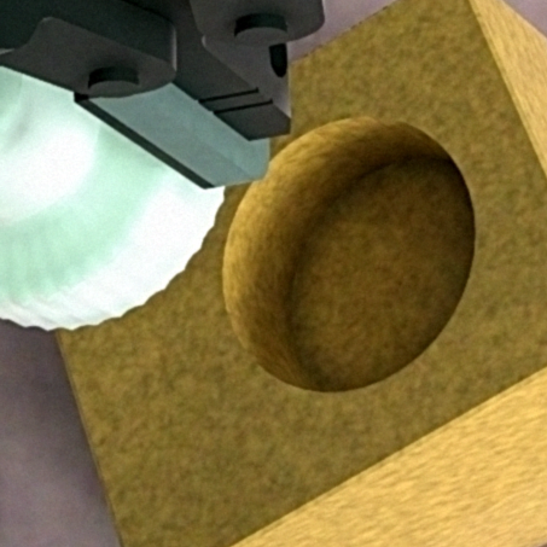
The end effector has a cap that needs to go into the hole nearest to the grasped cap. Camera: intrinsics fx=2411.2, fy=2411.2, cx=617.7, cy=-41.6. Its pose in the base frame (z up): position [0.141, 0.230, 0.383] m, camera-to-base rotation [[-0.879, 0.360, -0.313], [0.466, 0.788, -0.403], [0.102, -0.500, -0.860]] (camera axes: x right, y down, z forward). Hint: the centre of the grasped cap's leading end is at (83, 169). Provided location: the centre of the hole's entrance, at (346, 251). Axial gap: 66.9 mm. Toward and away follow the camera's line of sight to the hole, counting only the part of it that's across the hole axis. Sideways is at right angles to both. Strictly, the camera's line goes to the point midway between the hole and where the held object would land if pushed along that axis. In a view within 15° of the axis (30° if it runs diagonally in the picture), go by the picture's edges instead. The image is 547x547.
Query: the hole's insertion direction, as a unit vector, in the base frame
[-0.46, 0.11, -0.88]

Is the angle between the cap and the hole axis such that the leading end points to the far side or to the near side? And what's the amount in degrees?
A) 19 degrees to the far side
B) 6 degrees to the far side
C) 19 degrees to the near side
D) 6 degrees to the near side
B

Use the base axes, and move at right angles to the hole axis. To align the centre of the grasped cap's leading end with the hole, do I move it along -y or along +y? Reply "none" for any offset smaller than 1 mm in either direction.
-y

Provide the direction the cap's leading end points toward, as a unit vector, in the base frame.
[-0.39, 0.04, -0.92]

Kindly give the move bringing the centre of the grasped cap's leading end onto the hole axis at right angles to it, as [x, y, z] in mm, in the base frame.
[-3.7, -6.7, 1.1]

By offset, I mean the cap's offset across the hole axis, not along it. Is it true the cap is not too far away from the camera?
Yes

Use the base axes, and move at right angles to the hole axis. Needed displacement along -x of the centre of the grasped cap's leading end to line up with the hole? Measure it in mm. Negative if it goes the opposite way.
3.7

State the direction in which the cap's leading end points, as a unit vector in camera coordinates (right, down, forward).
[0.27, 0.35, 0.90]

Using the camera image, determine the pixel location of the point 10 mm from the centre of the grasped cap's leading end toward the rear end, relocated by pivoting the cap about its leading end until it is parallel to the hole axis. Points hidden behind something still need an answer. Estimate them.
(35, 144)

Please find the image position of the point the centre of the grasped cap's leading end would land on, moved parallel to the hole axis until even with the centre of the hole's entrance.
(342, 304)
